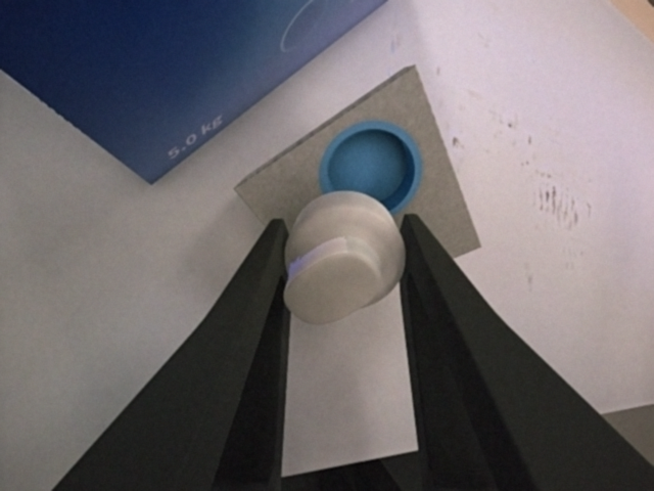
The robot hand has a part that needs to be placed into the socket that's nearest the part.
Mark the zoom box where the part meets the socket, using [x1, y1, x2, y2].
[250, 50, 540, 340]
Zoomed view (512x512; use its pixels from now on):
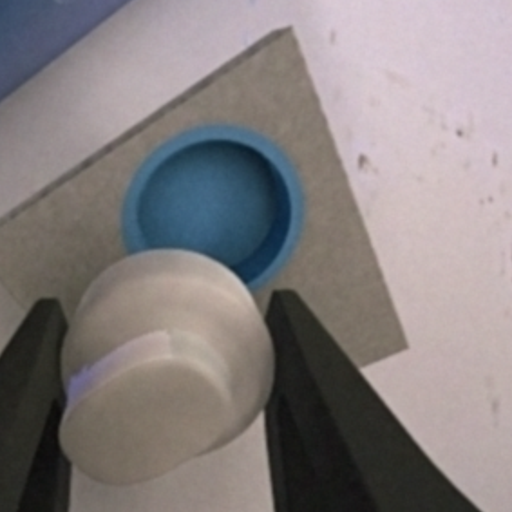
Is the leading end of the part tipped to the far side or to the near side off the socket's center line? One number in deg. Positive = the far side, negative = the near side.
+5.0
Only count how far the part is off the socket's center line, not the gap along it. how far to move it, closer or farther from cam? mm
closer, 9 mm
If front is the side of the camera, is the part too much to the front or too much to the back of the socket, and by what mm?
Too much to the back, 9 mm.
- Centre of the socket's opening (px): (211, 224)
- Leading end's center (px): (165, 339)
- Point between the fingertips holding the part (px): (164, 315)
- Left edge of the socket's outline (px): (135, 239)
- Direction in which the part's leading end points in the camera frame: [0.05, -0.45, 0.89]
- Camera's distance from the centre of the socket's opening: 10.9 cm
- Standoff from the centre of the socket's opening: 33 mm
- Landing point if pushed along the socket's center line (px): (163, 269)
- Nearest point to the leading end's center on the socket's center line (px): (231, 283)
